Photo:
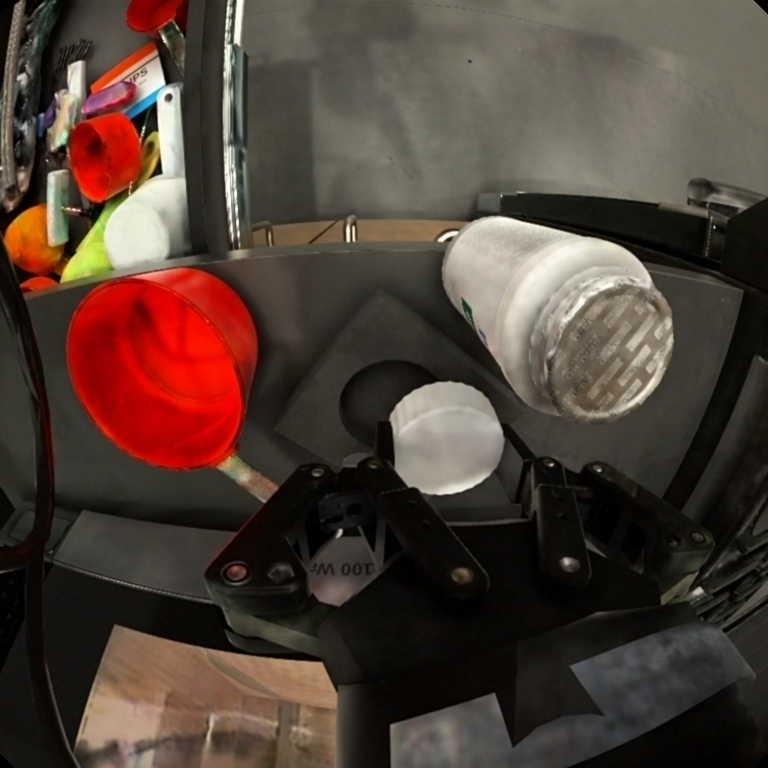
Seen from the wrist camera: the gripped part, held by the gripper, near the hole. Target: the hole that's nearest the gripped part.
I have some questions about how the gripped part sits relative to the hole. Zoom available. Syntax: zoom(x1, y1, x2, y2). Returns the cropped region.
zoom(250, 240, 590, 580)
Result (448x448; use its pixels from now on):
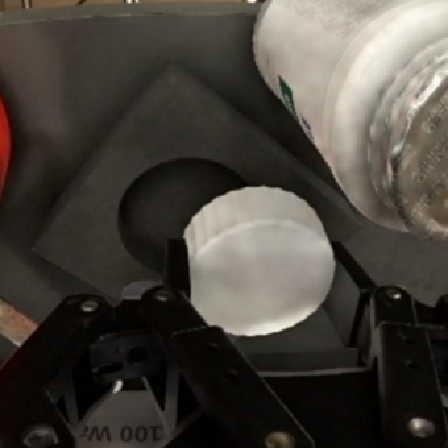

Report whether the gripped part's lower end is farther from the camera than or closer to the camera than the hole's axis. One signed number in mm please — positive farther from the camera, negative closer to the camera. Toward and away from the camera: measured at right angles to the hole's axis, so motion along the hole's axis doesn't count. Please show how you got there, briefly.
Leading end at (252, 249), hole at (188, 222)
Gap along the axis ≈ 12.8 mm
Pushed straight in, it lands at (247, 228)
Its miss has a component of 18.3 px farther from the camera
Scale that way ≈ 2.23 px/mm
Offset = 18.3 / 2.23 = 8.2 mm
Final answer: 8.2

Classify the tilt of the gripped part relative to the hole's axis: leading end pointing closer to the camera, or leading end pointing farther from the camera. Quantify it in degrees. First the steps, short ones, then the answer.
If it were straight, the gripped part would be seen about 38° from end-on
It's seen about 39° from end-on
Its tail end leans 39 - 38 = 1° farther from the camera, so its leading end points closer to the camera
Final answer: 1 degree closer

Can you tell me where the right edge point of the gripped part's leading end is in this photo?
(323, 234)

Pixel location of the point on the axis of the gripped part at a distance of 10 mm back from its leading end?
(257, 266)

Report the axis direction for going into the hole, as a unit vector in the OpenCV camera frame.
[-0.04, -0.49, 0.87]

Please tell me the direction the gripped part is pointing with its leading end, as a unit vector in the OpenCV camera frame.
[-0.02, -0.50, 0.86]

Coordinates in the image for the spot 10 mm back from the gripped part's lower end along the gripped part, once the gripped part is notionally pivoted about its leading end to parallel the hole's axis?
(257, 266)

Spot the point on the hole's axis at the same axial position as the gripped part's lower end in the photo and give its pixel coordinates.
(190, 242)
